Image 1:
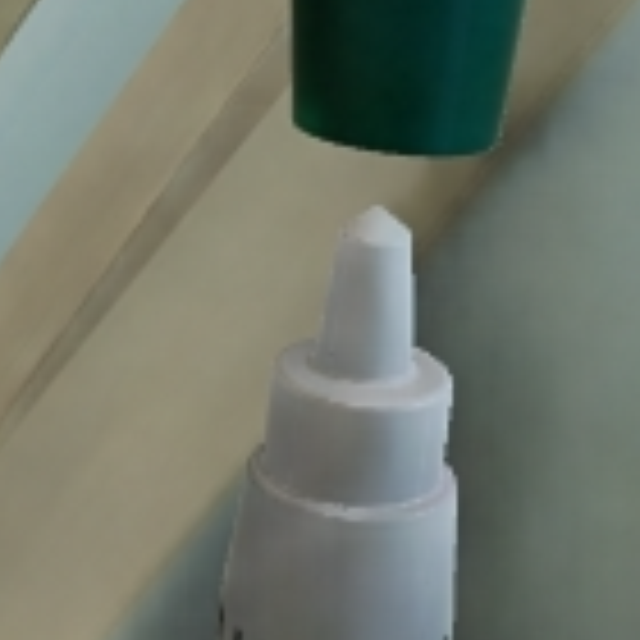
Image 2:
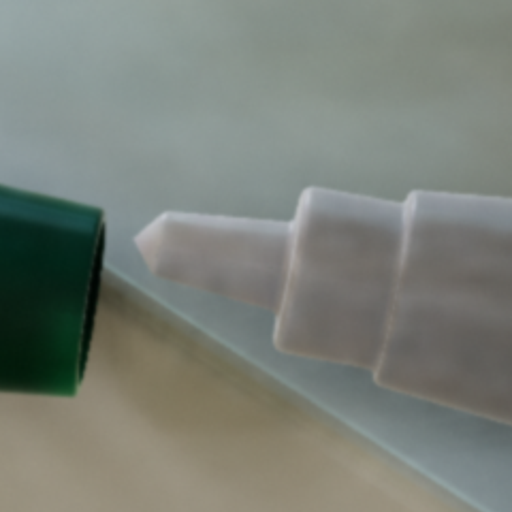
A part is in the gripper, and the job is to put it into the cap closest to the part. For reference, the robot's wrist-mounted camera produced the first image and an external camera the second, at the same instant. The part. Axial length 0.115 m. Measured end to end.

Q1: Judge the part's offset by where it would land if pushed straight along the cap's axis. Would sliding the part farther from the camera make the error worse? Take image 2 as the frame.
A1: No

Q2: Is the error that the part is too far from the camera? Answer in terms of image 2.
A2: No

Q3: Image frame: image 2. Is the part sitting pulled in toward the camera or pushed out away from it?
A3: Pulled in toward the camera, 8.3 mm.

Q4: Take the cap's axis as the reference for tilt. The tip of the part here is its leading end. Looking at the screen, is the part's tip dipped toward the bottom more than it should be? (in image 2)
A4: No

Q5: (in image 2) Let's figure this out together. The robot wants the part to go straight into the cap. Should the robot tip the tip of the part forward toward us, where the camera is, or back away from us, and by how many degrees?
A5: Back away from us, 3.6 degrees.

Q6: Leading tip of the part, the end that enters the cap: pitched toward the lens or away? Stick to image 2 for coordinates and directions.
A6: Toward the lens

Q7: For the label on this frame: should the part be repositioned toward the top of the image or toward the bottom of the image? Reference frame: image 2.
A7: Bottom

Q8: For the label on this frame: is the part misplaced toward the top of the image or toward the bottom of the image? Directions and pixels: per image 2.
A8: Top

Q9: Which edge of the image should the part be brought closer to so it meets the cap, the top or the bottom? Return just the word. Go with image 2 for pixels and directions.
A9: bottom
